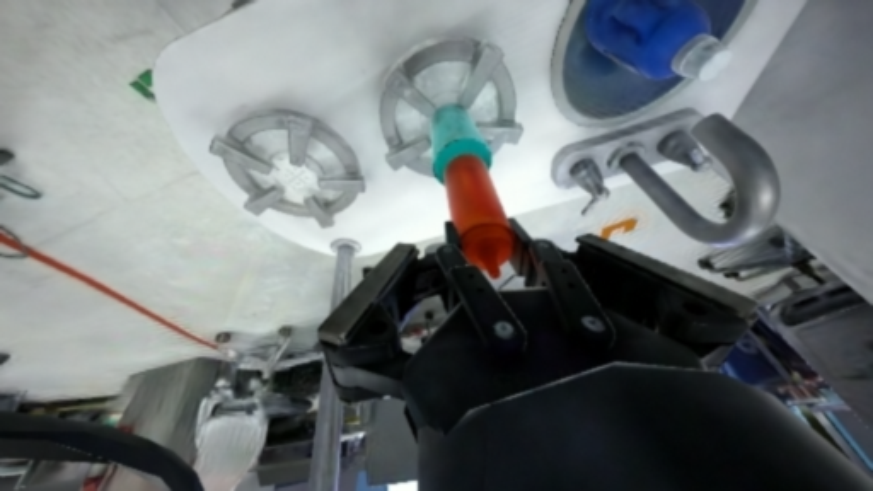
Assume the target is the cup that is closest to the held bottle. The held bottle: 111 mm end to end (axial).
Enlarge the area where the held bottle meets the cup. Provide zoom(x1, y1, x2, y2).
zoom(320, 80, 610, 370)
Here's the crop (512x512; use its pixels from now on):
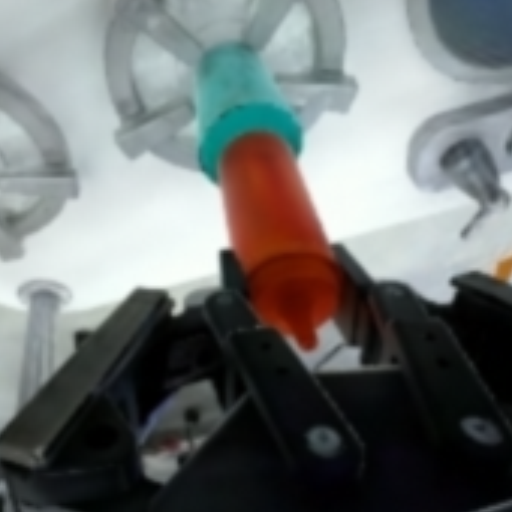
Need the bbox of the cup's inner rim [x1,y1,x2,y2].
[201, 105, 300, 190]
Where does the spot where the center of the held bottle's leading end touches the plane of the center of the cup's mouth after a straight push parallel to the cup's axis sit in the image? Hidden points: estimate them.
(253, 161)
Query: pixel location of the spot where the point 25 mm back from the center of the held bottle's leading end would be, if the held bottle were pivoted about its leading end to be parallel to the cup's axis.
(266, 202)
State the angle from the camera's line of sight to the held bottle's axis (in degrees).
28
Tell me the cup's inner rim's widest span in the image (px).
102
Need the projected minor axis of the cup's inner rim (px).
82
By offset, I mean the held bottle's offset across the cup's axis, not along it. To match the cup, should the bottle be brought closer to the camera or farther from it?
Closer
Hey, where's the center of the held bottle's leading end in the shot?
(255, 166)
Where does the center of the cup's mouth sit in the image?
(251, 151)
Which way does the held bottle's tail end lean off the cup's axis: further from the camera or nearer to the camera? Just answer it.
nearer
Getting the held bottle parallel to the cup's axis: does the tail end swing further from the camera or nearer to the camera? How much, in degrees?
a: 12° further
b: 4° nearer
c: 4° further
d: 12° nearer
a
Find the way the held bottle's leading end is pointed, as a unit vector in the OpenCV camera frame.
[-0.05, -0.66, 0.75]
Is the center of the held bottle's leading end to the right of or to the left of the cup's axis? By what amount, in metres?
0.000 m
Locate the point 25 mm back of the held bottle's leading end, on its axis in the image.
(263, 193)
